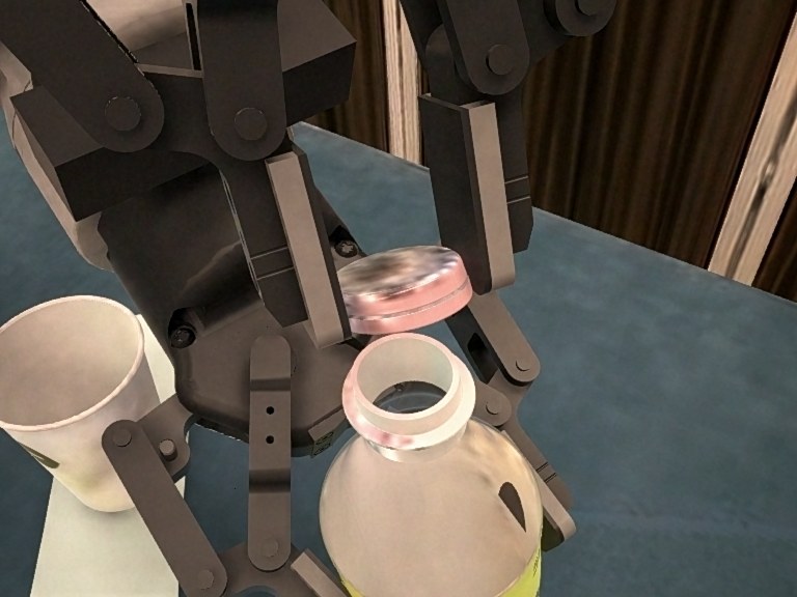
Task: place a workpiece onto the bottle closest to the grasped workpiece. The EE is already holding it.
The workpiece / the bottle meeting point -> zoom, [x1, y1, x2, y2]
[290, 220, 550, 480]
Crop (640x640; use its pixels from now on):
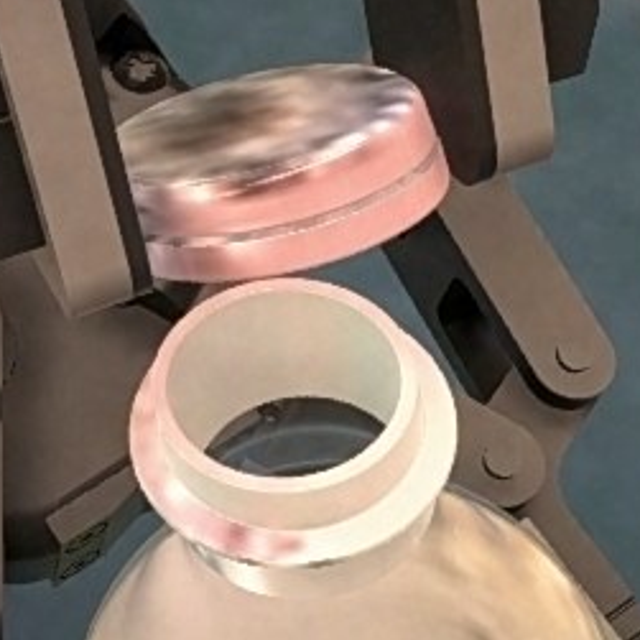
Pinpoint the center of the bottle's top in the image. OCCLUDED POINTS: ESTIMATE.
(283,378)
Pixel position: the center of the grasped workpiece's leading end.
(281,209)
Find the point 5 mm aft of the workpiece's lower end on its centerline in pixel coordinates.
(269,153)
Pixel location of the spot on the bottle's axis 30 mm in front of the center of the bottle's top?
(267,152)
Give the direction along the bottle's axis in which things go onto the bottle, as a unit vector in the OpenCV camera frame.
[0.05, 0.68, 0.73]
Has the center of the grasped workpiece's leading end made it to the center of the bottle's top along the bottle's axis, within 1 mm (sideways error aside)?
No
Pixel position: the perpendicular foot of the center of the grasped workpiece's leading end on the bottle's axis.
(271,206)
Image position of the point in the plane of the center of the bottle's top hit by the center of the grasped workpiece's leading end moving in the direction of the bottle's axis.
(292,381)
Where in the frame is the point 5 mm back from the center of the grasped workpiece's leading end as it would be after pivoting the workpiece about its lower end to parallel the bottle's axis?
(278,167)
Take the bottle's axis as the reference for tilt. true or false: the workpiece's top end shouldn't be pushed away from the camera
true
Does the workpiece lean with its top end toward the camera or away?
away
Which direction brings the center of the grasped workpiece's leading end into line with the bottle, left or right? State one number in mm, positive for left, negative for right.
0.8
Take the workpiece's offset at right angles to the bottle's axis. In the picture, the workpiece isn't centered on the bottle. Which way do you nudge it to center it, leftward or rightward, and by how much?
Leftward, 0.8 mm
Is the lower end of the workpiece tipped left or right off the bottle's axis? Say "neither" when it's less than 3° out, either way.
Right
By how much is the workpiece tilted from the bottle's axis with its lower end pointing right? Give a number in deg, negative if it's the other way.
8
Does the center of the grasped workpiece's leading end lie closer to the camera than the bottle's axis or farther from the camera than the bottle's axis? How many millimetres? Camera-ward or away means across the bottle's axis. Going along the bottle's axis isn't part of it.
Closer, 0.4 mm
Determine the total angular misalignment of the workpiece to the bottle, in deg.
28°
